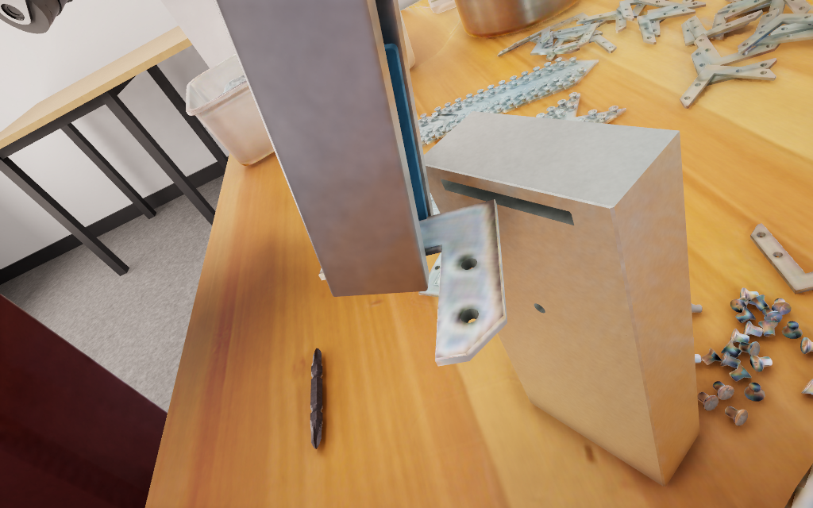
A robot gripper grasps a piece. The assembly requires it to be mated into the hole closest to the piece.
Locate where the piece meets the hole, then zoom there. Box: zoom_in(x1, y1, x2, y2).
zoom_in(260, 80, 640, 460)
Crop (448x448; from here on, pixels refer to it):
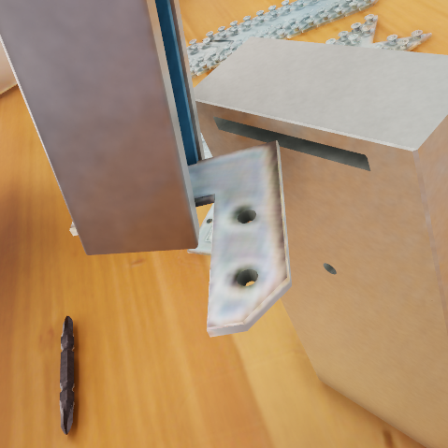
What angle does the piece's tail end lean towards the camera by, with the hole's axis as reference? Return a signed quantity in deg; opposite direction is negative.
1
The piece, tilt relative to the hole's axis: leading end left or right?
Right
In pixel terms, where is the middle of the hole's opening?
(282, 140)
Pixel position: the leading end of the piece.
(278, 143)
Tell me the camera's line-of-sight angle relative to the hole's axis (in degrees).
59°
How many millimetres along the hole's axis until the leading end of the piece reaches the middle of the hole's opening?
1.1 mm
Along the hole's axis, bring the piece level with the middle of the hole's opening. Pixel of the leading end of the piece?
(281, 140)
